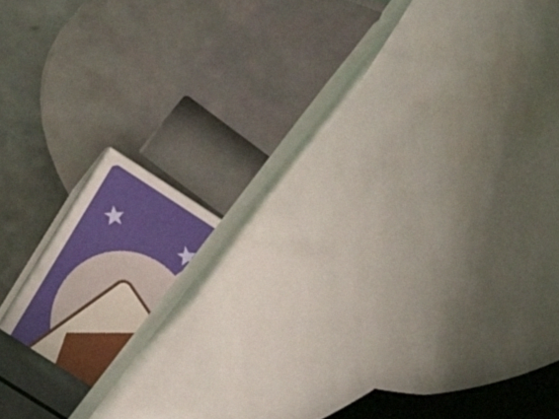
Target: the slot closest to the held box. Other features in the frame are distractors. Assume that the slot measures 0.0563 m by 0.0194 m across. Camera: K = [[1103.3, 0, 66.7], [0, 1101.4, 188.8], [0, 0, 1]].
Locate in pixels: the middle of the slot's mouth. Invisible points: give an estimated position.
(313, 238)
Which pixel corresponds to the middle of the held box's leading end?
(239, 261)
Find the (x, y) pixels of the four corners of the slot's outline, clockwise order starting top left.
(185, 93), (509, 335), (429, 369), (137, 151)
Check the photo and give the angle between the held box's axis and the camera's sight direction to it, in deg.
61°
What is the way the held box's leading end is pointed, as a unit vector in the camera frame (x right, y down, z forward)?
[0.47, -0.75, 0.46]
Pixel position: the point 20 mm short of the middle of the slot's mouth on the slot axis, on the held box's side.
(253, 343)
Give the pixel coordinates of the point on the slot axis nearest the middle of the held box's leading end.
(304, 255)
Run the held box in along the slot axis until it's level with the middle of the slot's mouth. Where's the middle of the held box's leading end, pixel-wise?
(248, 246)
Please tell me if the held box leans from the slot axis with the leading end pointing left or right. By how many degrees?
left, 4°
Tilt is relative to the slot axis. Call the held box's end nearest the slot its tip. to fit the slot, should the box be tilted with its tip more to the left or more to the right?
right
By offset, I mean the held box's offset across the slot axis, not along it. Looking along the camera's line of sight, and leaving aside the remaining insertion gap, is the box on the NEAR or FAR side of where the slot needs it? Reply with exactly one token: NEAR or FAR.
FAR
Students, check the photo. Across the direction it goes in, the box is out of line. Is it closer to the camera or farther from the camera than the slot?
Farther
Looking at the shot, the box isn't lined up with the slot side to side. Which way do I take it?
Right
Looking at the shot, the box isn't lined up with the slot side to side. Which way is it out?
Left
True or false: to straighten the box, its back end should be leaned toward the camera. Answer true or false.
true
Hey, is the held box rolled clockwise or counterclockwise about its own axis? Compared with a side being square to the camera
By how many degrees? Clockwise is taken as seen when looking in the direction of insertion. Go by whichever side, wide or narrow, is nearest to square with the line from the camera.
clockwise, 13°
